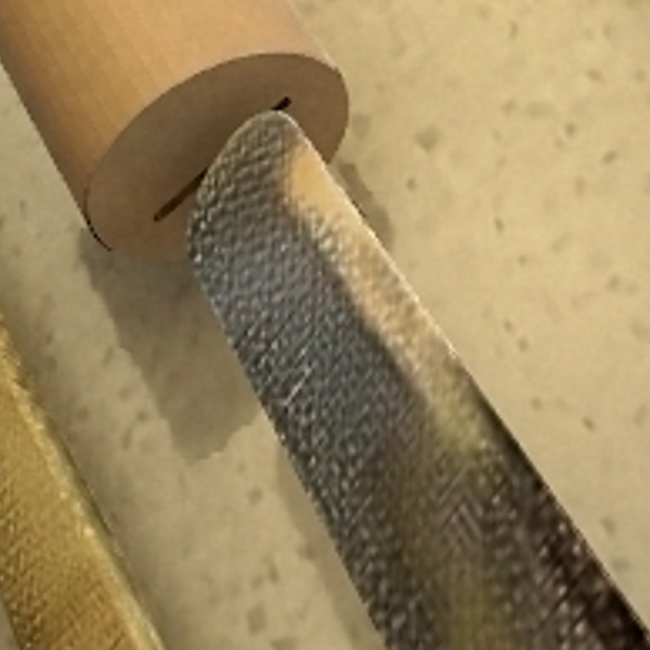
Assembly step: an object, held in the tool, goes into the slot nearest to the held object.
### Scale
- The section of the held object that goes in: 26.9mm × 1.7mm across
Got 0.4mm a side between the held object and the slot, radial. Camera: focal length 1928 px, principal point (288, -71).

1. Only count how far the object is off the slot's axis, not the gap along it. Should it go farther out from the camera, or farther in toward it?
Farther out from the camera, 5.7 mm.
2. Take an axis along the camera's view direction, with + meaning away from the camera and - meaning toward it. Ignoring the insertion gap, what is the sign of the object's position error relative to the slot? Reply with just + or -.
-
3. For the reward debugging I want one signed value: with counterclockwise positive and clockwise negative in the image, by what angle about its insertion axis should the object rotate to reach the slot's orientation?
-13°
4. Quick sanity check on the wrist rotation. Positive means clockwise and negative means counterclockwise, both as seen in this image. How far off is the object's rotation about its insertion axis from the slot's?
-13°
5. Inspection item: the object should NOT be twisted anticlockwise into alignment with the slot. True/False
True
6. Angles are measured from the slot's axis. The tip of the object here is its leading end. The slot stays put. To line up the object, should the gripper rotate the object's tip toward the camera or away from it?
Rotate the tip 19° toward the camera.
